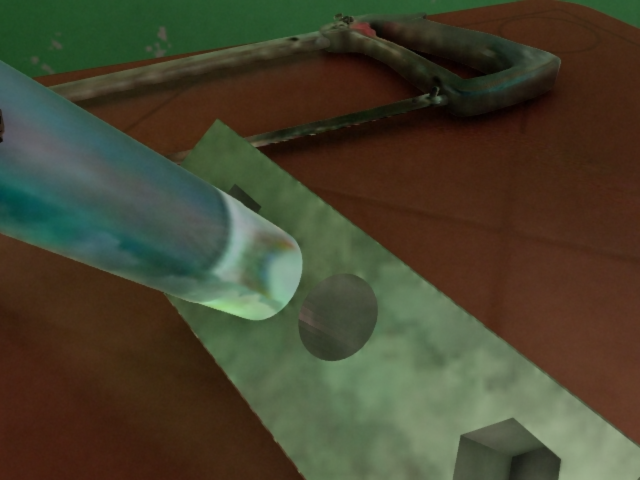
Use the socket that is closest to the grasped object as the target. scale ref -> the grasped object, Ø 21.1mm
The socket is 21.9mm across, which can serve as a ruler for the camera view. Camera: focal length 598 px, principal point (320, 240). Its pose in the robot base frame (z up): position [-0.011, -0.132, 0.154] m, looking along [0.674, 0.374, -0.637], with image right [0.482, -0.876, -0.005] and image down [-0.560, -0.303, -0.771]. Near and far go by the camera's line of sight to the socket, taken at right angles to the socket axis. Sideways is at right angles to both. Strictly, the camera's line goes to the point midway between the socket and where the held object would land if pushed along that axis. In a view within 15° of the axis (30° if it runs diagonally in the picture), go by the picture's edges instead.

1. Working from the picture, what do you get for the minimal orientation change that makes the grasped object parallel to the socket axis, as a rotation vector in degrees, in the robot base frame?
[2, 3, 0]

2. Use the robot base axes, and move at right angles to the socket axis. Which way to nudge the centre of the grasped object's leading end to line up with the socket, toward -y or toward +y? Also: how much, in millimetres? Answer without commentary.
2.3 mm -y

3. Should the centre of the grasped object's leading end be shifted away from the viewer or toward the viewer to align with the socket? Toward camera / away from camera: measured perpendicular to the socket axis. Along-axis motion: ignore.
Toward

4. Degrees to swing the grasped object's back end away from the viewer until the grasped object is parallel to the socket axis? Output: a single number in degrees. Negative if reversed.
-1

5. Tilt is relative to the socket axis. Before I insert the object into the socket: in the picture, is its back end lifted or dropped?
Dropped

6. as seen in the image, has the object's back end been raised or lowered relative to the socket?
it's been lowered.

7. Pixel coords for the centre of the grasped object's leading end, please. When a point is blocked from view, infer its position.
(266, 275)

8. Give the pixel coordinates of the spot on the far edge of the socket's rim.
(305, 297)

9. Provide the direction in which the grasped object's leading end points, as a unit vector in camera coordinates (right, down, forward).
[0.56, 0.34, 0.76]

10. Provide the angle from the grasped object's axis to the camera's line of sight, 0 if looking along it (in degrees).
43

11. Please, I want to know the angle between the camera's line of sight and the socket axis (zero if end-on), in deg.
34

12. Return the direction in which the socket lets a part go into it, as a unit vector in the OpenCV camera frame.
[0.51, 0.39, 0.77]

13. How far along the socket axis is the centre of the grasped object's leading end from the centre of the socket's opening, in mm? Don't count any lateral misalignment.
26.8 mm

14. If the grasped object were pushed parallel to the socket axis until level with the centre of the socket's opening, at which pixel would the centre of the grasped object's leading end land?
(329, 312)

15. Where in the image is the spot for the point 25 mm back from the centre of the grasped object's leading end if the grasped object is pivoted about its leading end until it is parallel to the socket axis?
(185, 226)

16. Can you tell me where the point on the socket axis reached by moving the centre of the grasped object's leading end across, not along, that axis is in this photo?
(274, 278)

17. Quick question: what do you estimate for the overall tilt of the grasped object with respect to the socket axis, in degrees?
4
